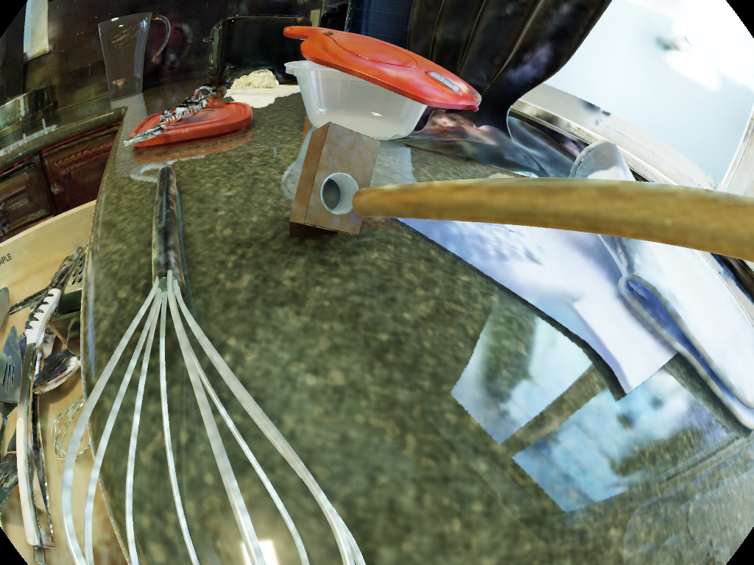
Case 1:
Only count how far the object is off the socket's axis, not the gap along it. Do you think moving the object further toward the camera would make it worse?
No
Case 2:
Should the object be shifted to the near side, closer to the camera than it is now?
Yes
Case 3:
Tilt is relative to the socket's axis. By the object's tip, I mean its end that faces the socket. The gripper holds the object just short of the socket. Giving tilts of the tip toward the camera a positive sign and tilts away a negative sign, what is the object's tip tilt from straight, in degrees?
+2°
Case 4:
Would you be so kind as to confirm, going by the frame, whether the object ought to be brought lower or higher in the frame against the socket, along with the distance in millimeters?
Higher, 5 mm
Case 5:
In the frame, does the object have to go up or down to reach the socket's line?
It has to go up in the frame.
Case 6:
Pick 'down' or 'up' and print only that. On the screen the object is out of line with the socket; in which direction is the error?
down
